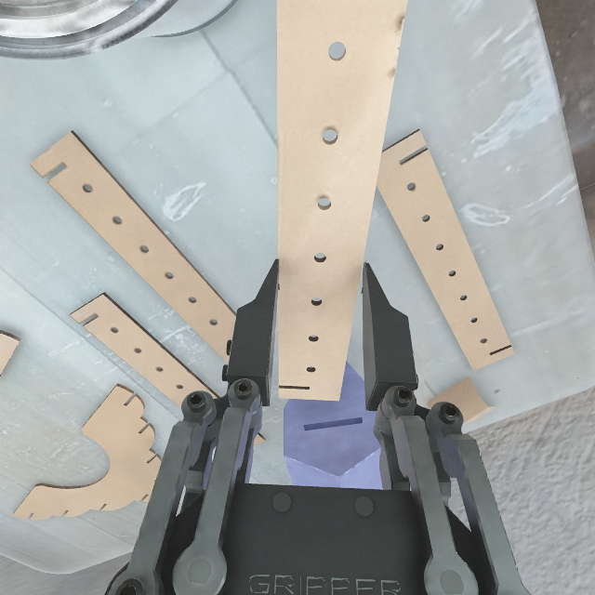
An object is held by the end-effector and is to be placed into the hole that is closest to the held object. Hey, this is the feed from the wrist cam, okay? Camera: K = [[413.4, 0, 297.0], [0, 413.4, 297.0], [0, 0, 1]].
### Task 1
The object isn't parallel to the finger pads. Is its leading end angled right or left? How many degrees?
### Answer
0°
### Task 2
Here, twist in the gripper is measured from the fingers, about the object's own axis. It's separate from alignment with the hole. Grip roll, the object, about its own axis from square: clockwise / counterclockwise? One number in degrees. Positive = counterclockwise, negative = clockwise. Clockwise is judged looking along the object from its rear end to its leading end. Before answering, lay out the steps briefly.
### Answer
Across its leading end, its midline runs from (278, 395) to (339, 398)
Square in the fingers, that would run from (278, 395) to (339, 398)
So it's rolled about 0°
Final answer: 0
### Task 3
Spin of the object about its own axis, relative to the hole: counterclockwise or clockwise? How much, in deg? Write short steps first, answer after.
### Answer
Across its leading end, its midline runs from (278, 395) to (339, 398)
Matched to the hole, that would run from (278, 397) to (338, 396)
So it's rolled about 4° clockwise
Final answer: Clockwise, 4°
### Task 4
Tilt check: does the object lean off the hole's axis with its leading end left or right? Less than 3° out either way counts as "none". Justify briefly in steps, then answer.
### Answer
Leading end at (309, 397)
50 mm back along its center line: (313, 339)
If it were straight, that would be at (293, 331)
The difference has a component of 18.5 px right
At about 2.02 px/mm, that's 18.5 / 2.02 = 9.2 mm
Its rear end leans asin(9.2 / 50) = 11° that way, so its leading end points left
Final answer: Left
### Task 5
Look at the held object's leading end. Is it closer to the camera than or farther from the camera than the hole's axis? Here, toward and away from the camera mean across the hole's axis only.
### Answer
Farther
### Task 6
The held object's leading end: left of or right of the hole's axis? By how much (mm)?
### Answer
Left, 10.2 mm
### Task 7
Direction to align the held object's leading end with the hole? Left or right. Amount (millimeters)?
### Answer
Right, 10.2 mm
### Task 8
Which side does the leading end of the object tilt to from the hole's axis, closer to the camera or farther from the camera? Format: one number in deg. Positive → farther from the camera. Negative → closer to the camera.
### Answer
9
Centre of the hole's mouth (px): (332, 424)
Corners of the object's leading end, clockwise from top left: (279, 393), (339, 396), (339, 400), (278, 398)
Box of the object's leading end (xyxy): [278, 393, 339, 400]
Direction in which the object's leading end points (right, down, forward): [-0.03, 0.73, 0.68]
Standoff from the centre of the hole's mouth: 25.0 mm
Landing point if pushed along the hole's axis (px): (315, 424)
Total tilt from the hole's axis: 14°
